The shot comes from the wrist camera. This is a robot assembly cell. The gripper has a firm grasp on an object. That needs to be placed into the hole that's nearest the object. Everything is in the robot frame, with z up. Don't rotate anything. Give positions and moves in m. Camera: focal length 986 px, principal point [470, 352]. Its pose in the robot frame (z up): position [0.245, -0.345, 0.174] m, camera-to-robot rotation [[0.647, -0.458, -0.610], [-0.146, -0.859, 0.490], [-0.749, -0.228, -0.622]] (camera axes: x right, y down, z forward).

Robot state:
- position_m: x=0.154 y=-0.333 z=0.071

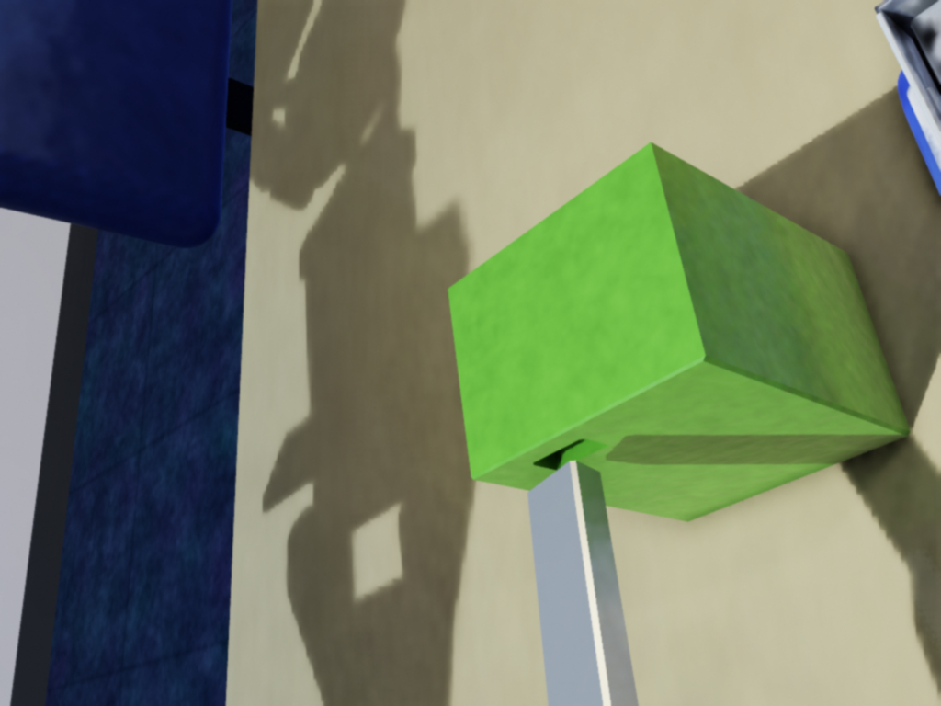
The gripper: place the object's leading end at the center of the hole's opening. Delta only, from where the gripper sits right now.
x=-0.001 y=0.007 z=-0.005
